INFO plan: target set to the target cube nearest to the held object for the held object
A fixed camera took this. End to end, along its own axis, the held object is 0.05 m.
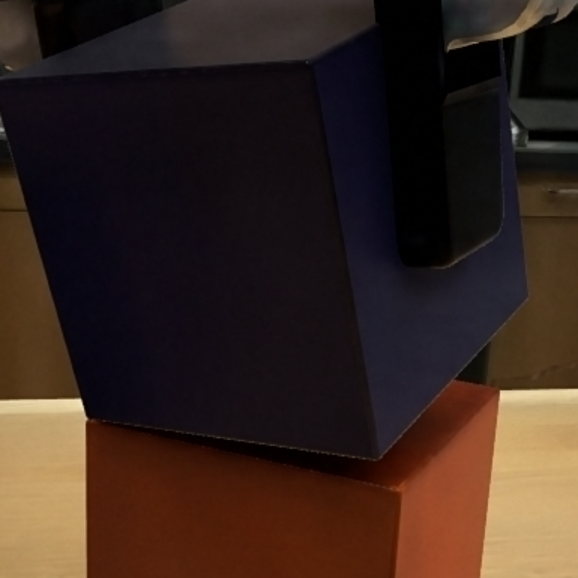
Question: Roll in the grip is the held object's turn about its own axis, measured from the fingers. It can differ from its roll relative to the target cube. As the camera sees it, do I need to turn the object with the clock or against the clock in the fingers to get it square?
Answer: against
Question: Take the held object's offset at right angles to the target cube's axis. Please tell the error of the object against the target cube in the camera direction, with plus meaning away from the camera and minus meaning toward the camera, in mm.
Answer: -6.9 mm
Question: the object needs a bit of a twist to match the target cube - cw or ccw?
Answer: ccw
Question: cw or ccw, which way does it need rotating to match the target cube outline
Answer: ccw
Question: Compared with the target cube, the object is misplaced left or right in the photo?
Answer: Right
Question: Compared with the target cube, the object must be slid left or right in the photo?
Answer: Left
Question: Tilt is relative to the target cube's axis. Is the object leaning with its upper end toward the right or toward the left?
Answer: Its upper end is leaning toward the left.
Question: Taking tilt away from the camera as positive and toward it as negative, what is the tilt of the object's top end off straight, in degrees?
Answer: -8°
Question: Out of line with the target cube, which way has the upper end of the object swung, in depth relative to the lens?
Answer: Toward the lens
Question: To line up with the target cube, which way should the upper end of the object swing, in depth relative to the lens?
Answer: Away from the lens
